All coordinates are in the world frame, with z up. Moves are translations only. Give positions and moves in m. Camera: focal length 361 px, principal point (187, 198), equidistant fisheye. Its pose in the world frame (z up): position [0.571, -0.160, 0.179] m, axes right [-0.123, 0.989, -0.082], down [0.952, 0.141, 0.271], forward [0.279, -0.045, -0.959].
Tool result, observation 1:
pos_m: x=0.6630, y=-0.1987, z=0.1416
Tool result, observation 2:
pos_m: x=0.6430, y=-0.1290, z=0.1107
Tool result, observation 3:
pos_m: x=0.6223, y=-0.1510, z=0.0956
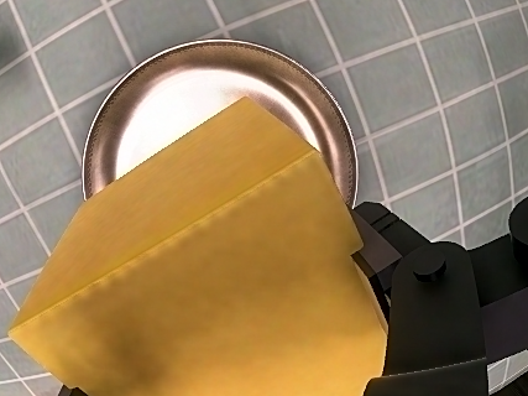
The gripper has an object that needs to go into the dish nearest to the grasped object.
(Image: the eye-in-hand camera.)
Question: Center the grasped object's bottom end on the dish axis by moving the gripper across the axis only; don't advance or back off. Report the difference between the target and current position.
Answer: x=-0.0064, y=0.0014, z=0.0000
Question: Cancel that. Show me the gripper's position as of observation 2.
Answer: x=0.6430, y=-0.1290, z=0.1107
